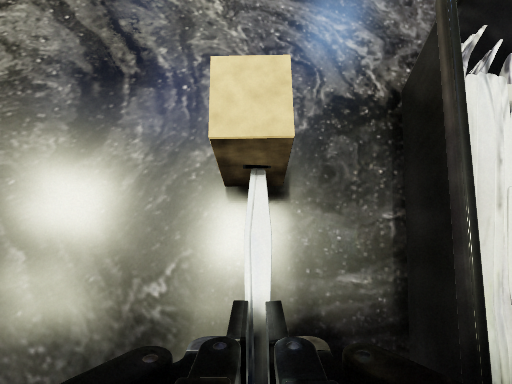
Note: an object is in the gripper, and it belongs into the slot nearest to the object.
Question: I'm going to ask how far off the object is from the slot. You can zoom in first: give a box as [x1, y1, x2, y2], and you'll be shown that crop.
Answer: [210, 140, 310, 240]
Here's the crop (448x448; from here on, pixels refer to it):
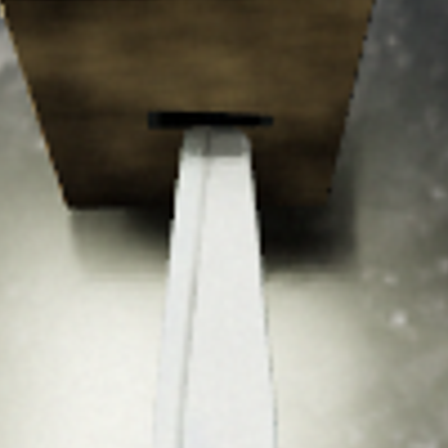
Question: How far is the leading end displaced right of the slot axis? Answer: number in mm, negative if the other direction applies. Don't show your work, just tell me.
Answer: +0.6
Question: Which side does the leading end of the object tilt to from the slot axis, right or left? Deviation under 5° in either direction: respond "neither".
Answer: neither
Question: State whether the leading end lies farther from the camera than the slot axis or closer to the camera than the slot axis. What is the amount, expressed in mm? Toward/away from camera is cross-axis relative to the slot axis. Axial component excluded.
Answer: Farther, 0.8 mm
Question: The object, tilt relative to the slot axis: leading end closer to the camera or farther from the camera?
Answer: Farther
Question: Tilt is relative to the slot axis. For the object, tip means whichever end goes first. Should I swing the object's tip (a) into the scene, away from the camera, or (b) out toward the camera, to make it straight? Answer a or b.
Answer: b
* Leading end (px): [216, 128]
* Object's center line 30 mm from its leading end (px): [213, 380]
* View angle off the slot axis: 69°
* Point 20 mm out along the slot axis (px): [213, 292]
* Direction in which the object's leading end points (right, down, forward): [0.01, -0.90, 0.43]
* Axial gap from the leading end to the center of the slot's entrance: 0.8 mm
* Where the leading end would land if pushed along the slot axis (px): [215, 121]
